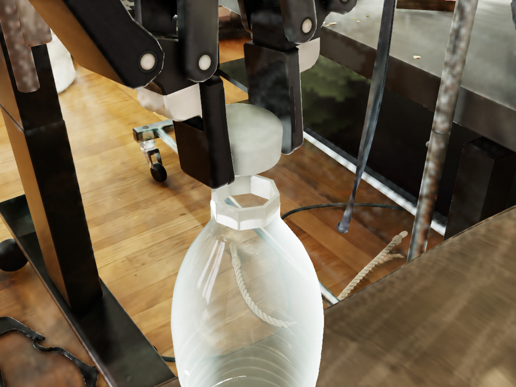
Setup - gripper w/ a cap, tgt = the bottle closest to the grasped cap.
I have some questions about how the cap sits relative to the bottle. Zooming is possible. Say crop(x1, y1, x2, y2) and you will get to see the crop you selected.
crop(170, 90, 310, 230)
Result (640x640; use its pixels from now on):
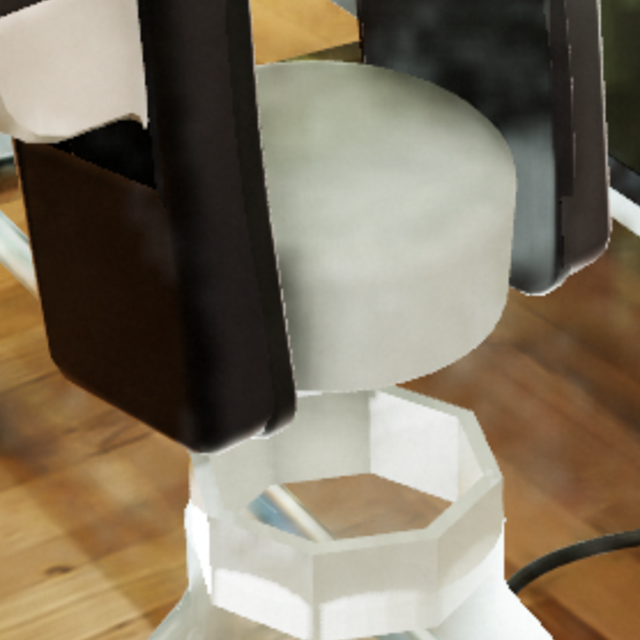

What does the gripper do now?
Swing the cap's top 3 deg left and 4 deg away from the camera, pivoting on its leading end. Move the cap 1.5 mm right and 9.4 mm toward the camera. Then push it straight on.

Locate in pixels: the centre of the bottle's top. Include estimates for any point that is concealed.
(343,461)

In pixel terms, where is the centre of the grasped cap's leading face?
(318,282)

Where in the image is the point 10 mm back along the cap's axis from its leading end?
(321,171)

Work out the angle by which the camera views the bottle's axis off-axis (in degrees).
56

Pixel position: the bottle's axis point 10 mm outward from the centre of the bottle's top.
(340,350)

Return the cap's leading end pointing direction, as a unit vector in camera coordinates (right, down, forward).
[-0.04, 0.79, 0.62]

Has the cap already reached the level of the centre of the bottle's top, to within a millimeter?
no

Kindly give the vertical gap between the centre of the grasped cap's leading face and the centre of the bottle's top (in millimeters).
10.6

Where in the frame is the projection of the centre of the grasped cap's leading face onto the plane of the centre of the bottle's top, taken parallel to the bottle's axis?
(322,396)

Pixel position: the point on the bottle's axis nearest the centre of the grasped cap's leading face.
(340,344)

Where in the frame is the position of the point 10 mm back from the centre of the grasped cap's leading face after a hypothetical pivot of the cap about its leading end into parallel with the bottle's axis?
(314,167)

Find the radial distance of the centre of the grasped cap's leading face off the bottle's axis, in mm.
9.5
